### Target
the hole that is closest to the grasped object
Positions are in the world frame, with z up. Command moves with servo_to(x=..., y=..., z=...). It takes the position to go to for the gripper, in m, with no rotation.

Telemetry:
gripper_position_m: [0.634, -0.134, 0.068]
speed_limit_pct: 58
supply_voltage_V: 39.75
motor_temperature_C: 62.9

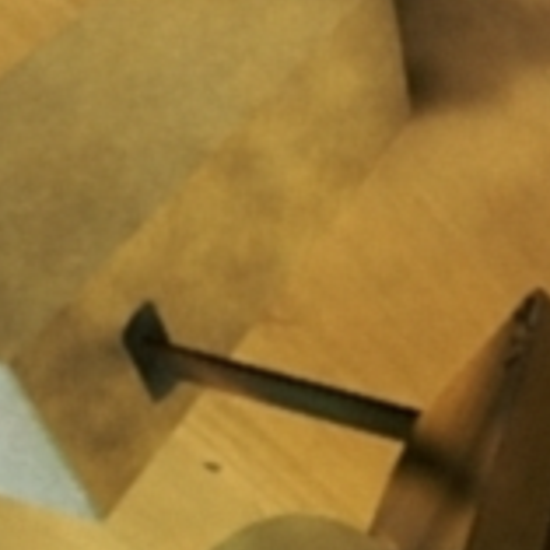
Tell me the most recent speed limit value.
58%
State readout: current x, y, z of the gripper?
[0.634, -0.134, 0.068]
